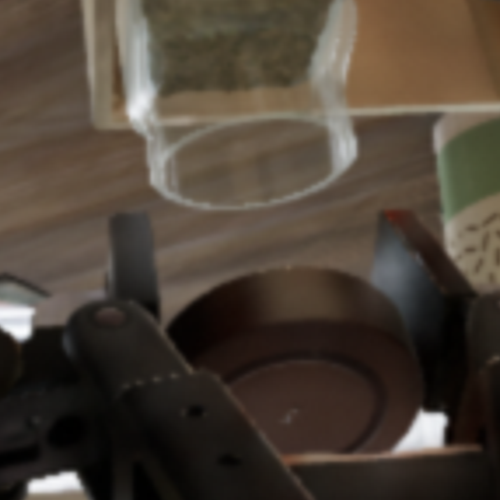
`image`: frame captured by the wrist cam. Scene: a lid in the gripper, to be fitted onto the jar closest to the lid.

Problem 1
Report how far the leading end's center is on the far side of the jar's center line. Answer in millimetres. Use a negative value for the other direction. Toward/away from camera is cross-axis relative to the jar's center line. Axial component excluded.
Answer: 0
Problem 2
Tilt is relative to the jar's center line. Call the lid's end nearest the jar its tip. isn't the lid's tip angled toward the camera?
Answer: no
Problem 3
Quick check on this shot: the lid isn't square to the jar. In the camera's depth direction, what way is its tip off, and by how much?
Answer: Away from the camera, 29°
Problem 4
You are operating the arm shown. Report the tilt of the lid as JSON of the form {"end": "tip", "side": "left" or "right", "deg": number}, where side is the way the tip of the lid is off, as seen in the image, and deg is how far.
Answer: {"end": "tip", "side": "left", "deg": 2}
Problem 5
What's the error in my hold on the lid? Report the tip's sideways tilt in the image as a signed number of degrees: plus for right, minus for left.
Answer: -2°
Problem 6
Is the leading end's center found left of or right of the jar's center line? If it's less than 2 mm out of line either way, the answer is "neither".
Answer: neither
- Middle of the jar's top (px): [254, 165]
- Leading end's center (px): [280, 363]
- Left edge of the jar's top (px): [151, 183]
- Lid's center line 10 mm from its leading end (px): [289, 408]
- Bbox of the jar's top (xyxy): [152, 113, 356, 209]
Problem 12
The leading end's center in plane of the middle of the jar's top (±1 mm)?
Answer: No
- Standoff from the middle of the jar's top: 37 mm
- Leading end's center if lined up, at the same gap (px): [285, 363]
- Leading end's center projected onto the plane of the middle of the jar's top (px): [250, 165]
